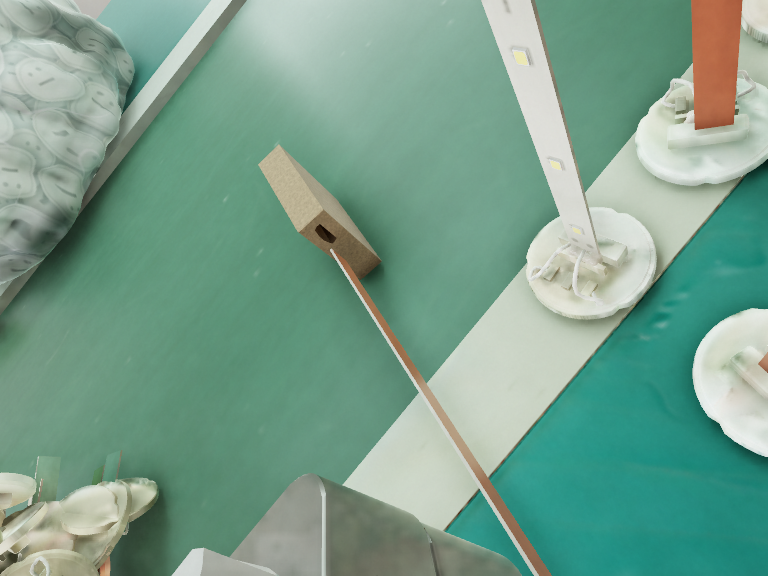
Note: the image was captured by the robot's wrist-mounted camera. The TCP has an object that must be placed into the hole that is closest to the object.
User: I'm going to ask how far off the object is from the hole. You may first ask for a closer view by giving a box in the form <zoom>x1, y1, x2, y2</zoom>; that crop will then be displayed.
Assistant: <zoom>280, 200, 400, 320</zoom>
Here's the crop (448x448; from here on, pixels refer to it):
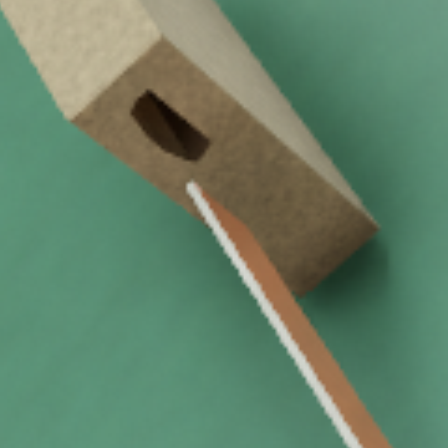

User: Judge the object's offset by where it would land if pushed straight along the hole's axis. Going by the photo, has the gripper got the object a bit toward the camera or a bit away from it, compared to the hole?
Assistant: A bit away from the camera, 3 mm.

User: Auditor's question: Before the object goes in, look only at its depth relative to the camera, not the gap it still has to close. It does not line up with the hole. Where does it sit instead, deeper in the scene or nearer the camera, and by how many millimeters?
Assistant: Deeper in the scene, 3 mm
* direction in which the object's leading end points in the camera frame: [-0.41, -0.62, 0.67]
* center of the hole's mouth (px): (168, 130)
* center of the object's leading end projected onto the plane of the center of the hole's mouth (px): (179, 148)
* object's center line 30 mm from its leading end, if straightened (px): (339, 396)

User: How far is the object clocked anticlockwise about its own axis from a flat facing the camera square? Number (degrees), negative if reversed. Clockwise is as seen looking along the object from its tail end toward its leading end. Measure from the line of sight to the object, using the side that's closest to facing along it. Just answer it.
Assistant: 15
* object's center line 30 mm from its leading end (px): (324, 386)

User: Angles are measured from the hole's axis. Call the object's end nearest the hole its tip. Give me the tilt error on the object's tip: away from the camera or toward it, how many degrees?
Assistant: Away from the camera, 5°

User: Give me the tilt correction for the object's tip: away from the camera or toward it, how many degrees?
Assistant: Toward the camera, 5°
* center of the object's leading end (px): (216, 206)
